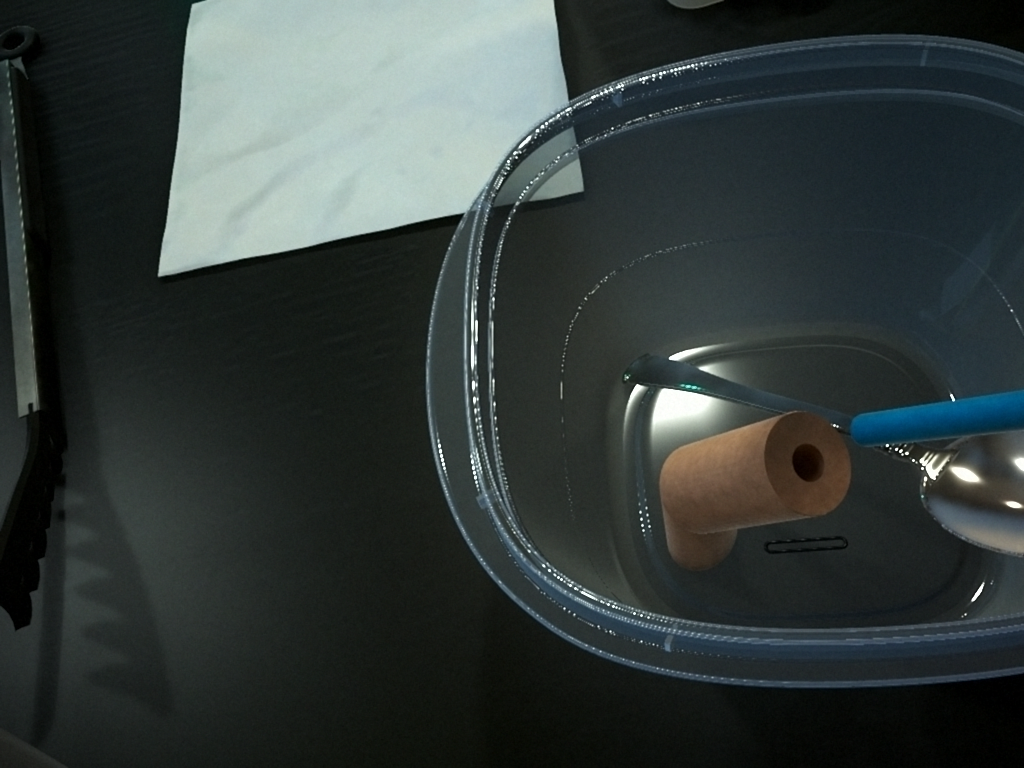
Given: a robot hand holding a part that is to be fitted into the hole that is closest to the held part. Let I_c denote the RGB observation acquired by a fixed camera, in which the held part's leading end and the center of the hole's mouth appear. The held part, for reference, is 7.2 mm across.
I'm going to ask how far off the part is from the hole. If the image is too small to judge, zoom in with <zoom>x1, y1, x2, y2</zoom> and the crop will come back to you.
<zoom>764, 290, 1024, 550</zoom>
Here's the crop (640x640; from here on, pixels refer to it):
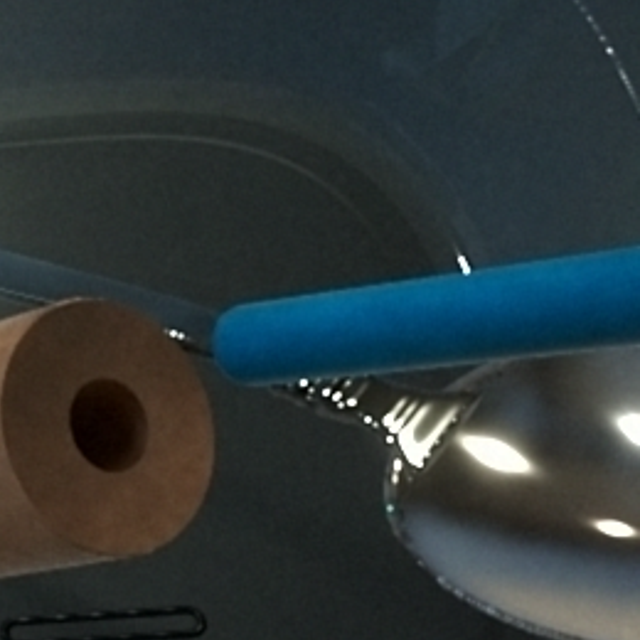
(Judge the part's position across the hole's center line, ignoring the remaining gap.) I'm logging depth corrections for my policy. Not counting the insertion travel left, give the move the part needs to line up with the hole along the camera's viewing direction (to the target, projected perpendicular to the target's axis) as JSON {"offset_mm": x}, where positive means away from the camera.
{"offset_mm": -9.4}
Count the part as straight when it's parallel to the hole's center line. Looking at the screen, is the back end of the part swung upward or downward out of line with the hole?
downward
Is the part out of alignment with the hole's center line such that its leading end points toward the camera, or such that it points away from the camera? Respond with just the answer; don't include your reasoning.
Toward
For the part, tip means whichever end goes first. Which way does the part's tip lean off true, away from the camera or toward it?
Toward
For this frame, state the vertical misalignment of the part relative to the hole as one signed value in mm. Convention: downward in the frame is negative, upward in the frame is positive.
+3.9 mm
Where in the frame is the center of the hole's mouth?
(109, 425)
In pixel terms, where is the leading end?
(238, 347)
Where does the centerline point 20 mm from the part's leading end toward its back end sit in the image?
(418, 324)
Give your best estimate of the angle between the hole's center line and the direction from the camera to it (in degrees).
39
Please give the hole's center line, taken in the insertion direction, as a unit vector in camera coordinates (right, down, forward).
[-0.36, 0.22, 0.90]
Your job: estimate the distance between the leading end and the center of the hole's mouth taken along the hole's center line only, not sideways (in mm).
8.1
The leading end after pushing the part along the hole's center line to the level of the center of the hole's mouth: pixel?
(177, 362)
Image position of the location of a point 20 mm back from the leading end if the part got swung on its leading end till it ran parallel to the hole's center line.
(406, 303)
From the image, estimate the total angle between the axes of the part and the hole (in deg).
6
